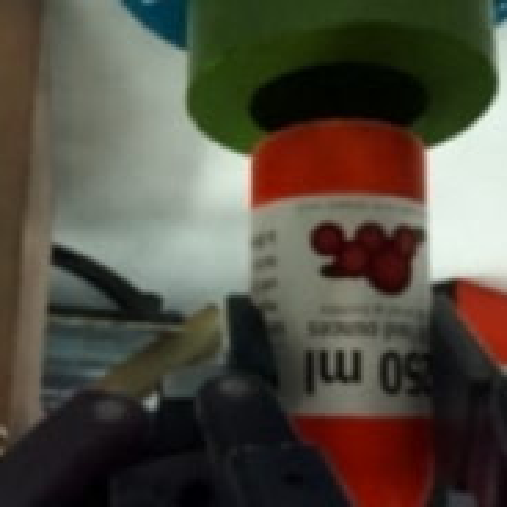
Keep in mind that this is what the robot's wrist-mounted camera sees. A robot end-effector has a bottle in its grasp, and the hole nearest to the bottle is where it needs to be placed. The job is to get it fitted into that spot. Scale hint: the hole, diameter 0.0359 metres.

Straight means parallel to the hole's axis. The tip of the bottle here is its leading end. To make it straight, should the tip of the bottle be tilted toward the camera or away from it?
The tip should be tilted 7° away from the camera.

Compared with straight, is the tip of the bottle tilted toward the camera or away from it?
The tip is tilted 7° toward the camera.

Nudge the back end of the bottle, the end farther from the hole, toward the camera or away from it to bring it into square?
Toward the camera

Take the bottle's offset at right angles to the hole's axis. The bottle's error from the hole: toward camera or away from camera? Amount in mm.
Toward camera, 2.5 mm.
